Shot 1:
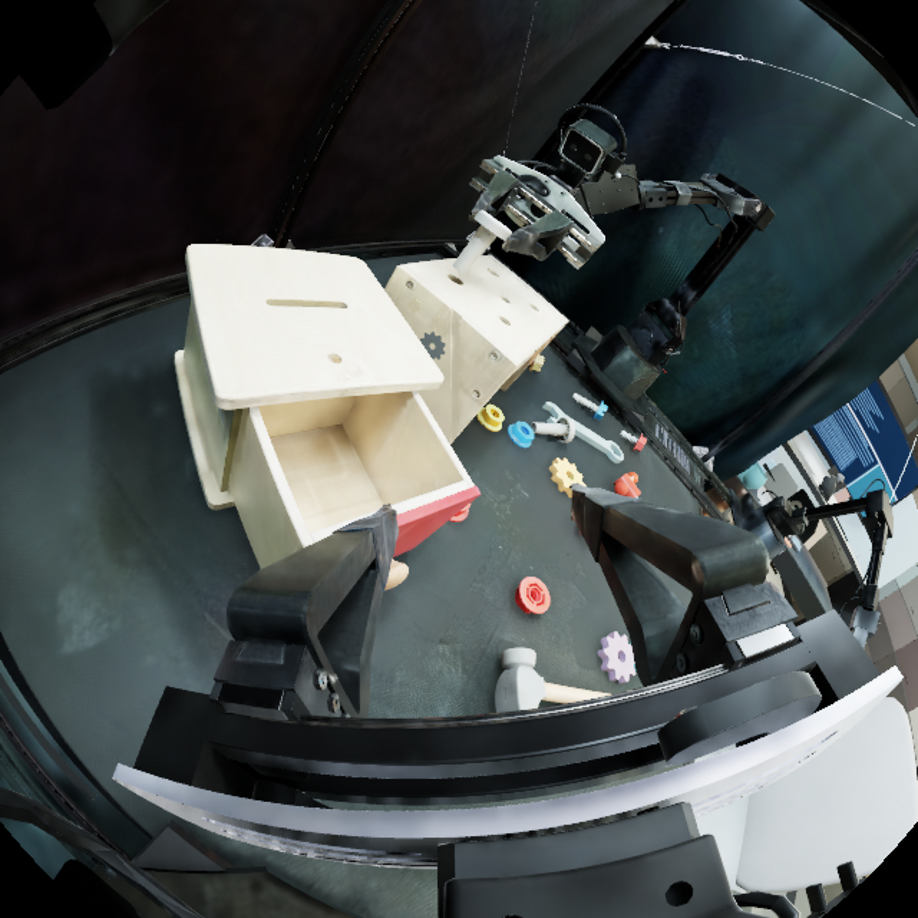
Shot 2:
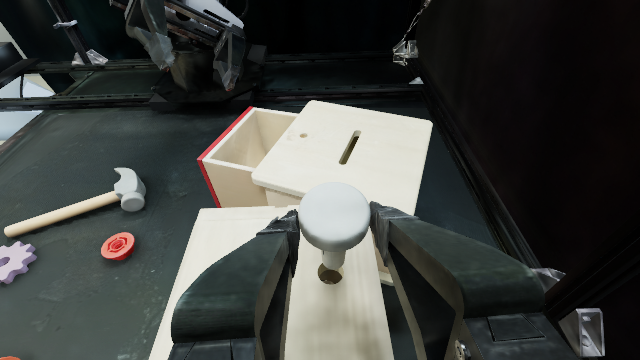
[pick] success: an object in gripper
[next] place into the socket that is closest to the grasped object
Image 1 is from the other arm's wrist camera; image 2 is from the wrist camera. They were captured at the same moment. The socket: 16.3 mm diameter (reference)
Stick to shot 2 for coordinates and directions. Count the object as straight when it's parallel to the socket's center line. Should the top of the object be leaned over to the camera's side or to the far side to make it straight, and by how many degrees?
To the far side, 7 degrees.

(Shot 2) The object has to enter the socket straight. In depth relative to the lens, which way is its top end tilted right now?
Toward the lens

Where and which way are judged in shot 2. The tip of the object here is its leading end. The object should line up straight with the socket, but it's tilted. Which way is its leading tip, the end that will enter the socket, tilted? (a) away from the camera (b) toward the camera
a

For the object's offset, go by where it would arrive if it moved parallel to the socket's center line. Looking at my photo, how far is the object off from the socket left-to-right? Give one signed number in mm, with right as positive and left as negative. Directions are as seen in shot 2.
+2 mm

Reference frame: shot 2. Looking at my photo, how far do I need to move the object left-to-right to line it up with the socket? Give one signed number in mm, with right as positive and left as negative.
-2 mm

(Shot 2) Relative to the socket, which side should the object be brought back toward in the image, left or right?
Left

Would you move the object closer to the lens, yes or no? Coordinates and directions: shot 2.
Yes

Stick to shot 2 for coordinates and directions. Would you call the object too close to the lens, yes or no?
No
